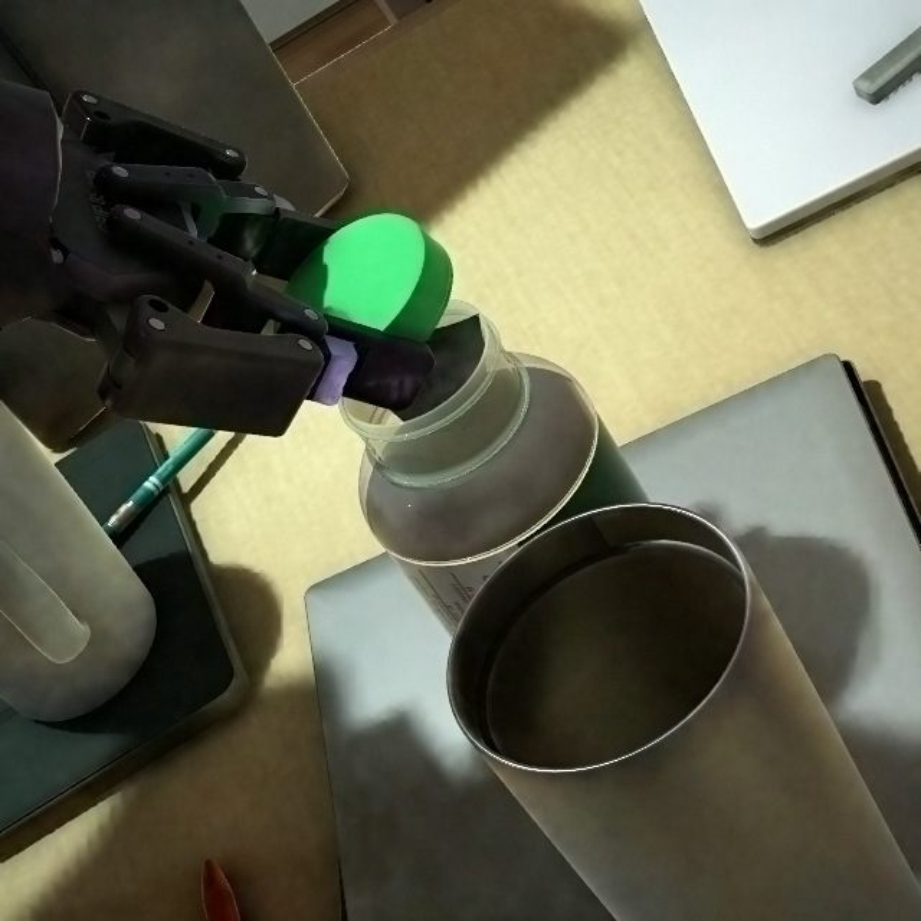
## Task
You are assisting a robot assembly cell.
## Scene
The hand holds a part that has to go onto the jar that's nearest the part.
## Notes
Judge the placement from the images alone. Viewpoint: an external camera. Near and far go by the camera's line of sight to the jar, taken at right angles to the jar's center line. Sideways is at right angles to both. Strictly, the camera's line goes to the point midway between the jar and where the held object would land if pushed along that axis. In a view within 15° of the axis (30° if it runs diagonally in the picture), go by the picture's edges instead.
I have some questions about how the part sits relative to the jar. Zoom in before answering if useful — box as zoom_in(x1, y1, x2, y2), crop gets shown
zoom_in(200, 140, 510, 450)
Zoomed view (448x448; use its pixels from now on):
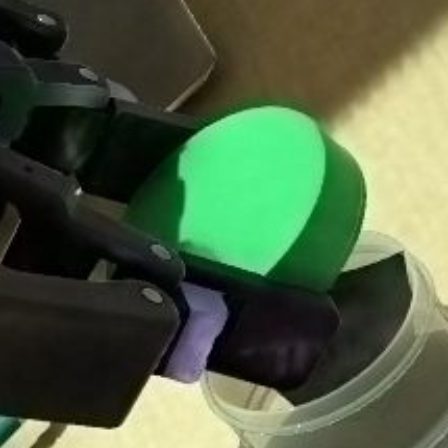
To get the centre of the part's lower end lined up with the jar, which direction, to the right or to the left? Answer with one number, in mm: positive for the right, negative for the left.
1.6
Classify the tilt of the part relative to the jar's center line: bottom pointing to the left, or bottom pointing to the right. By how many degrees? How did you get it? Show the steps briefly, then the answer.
Bottom at (250, 251)
10 mm back along its center line: (223, 223)
If it were straight, that would be at (229, 219)
The difference has a component of 7.5 px to the left
At about 4.74 px/mm, that's 7.5 / 4.74 = 1.6 mm
Its rear end leans asin(1.6 / 10) = 9° that way, so its bottom points to the right
Final answer: 9 deg right
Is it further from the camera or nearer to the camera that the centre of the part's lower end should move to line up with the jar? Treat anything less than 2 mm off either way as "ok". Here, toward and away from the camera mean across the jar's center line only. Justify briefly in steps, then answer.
Bottom at (250, 251), jar at (306, 319)
Gap along the axis ≈ 6.7 mm
Pushed straight on, it lands at (264, 271)
Its miss has a component of 63.0 px further from the camera
Scale that way ≈ 2.87 px/mm
Offset = 63.0 / 2.87 = 22.0 mm
Final answer: nearer
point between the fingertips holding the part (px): (296, 270)
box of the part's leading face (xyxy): [139, 139, 366, 365]
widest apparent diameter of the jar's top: 249 px
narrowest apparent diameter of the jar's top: 152 px
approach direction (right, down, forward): [0.42, 0.63, 0.65]
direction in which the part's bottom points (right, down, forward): [0.55, 0.54, 0.64]
